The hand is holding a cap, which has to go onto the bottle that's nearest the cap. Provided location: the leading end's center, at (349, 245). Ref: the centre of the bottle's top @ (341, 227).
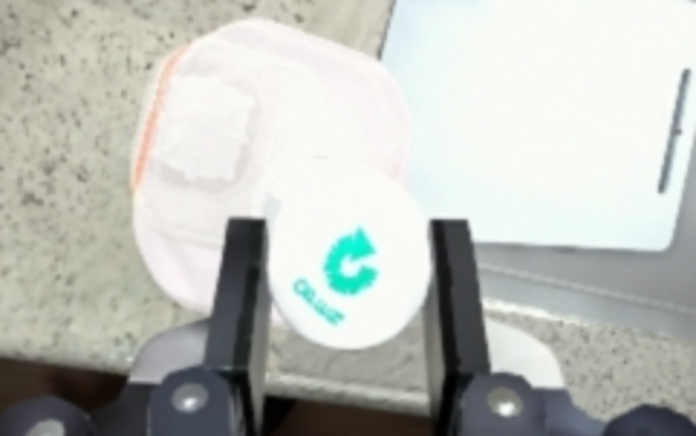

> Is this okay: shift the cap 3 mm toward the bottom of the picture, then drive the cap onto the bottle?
Not yet. That move goes the wrong way. Swing the cap's tail end 17° to the right, pivoting on its leading end. Move the cap 3 mm toward the top of the picture. Then push it straight on.
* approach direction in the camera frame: [-0.29, -0.24, 0.93]
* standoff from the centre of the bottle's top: 6 mm
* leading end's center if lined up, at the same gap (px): (350, 233)
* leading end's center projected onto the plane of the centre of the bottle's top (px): (341, 238)
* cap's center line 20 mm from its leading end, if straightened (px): (381, 269)
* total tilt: 17°
